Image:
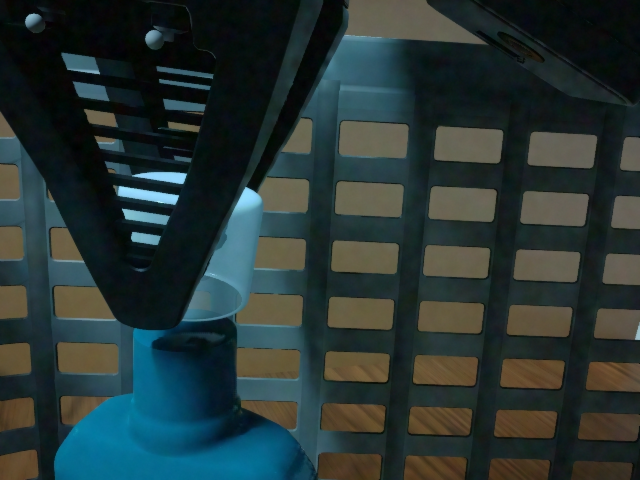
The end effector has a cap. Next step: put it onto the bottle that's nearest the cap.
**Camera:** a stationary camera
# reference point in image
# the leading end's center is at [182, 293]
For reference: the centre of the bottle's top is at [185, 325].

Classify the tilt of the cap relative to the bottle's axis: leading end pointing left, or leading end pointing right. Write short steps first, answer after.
Leading end at [182, 293]
10 mm back along its center line: [186, 255]
If it were straight, that would be at [181, 254]
The difference has a component of 4.5 px right
At about 4.22 px/mm, that's 4.5 / 4.22 = 1.1 mm
Its upper end leans asin(1.1 / 10) = 6° that way, so its leading end points left
So: Left
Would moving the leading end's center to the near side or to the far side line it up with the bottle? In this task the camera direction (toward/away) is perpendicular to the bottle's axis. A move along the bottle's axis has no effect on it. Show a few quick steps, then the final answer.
Leading end at [182, 293], bottle at [185, 325]
Gap along the axis ≈ 9.5 mm
Pushed straight on, it lands at [182, 328]
Its miss has a component of 2.8 px to the near side
Scale that way ≈ 1.62 px/mm
Offset = 2.8 / 1.62 = 1.7 mm
So: Far side
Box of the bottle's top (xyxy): [132, 306, 236, 348]
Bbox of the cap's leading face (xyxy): [111, 268, 248, 322]
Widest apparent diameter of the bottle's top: 104 px
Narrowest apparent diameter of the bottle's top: 41 px
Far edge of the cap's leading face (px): [182, 269]
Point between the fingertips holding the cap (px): [162, 290]
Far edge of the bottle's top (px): [185, 306]
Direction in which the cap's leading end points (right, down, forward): [-0.17, 0.94, 0.28]
